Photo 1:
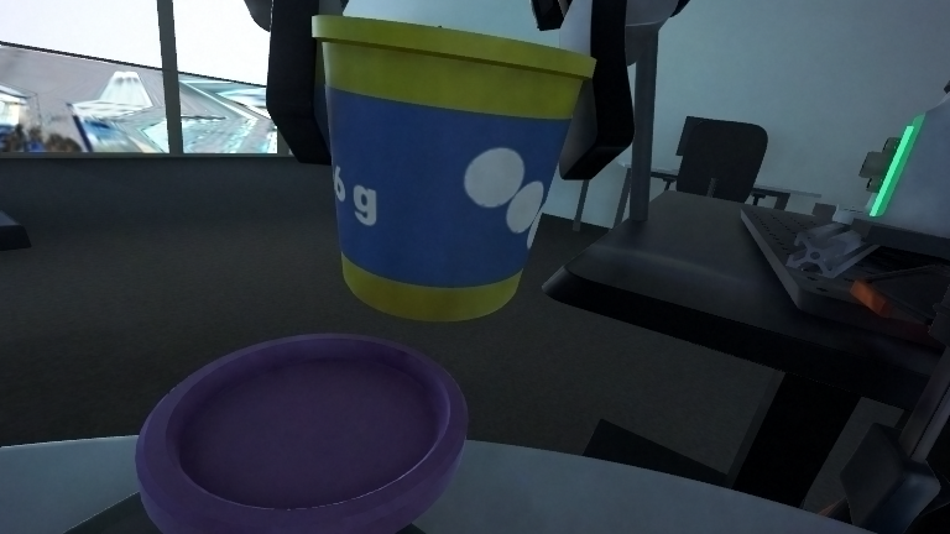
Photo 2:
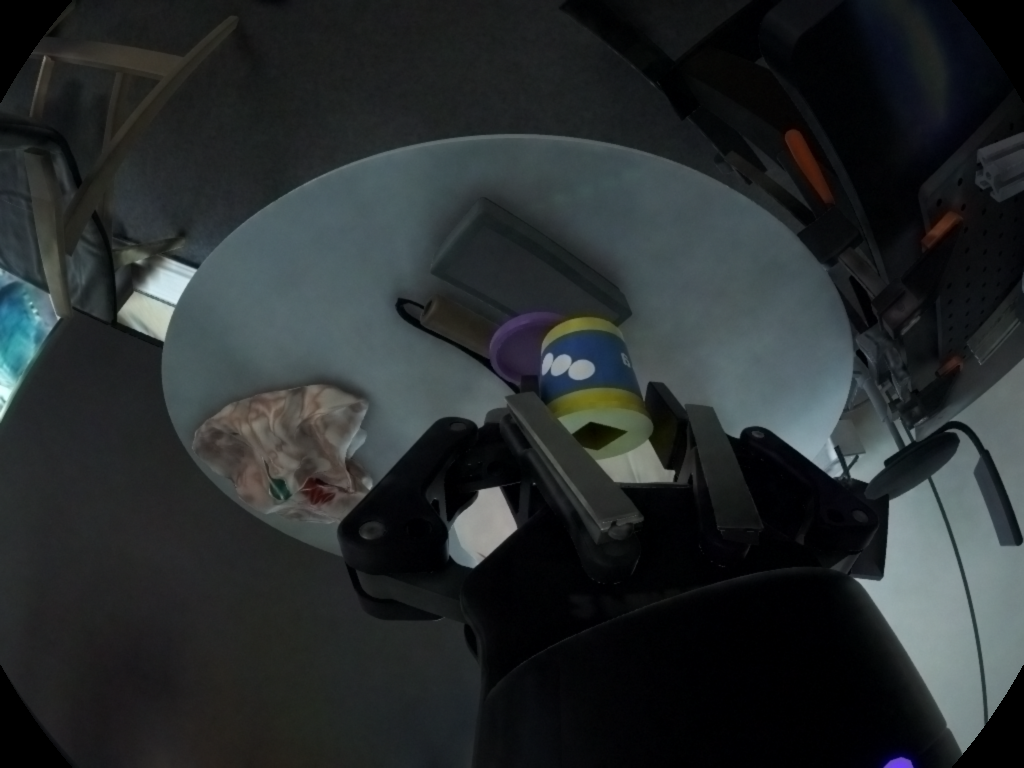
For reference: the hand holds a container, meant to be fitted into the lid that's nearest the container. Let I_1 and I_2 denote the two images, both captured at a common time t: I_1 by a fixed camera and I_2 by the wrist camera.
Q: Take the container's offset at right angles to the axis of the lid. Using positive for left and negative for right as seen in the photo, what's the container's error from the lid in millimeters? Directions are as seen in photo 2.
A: -22.4 mm
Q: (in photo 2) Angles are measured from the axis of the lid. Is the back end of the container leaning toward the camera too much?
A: No
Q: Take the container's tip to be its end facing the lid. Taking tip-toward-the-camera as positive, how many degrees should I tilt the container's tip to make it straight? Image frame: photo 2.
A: -5.8 degrees
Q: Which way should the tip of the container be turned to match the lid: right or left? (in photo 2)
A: Left
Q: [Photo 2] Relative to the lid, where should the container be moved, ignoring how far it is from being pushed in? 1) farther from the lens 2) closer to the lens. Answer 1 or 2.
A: 1
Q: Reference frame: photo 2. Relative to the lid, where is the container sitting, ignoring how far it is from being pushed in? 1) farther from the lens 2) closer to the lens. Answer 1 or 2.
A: 2
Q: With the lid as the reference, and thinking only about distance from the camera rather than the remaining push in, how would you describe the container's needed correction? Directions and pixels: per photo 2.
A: Further from the camera
